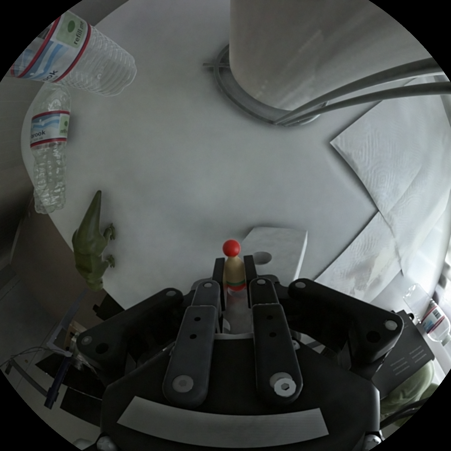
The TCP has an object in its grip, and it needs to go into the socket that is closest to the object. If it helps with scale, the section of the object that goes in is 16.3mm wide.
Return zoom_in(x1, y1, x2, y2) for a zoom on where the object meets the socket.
zoom_in(190, 210, 290, 310)
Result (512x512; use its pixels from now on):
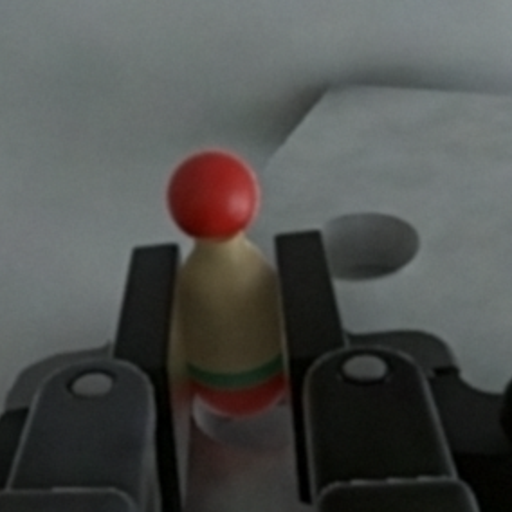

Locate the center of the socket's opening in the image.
[264, 398]

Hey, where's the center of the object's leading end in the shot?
[243, 390]

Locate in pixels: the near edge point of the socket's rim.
[273, 448]

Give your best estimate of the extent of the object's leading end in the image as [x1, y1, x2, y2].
[198, 360, 287, 422]

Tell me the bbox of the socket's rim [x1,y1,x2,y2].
[193, 351, 336, 450]

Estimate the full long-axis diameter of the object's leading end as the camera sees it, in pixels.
90 px

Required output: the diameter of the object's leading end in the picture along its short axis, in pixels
61 px

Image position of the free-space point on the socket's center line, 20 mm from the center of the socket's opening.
[247, 290]

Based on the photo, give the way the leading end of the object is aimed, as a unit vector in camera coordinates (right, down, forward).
[0.15, 0.90, 0.41]

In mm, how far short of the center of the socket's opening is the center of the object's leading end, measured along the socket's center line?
0.8 mm

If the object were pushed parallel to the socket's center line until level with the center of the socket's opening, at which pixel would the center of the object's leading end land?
[243, 394]

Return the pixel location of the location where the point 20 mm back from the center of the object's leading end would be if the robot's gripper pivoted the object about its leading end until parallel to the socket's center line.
[224, 282]

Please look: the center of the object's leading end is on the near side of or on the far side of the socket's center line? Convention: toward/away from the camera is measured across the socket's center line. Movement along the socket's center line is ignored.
far side

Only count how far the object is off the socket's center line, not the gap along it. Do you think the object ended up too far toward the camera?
No

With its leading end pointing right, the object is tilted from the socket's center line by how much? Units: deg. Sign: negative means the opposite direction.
0

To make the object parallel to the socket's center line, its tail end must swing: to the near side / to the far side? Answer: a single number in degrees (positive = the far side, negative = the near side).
1
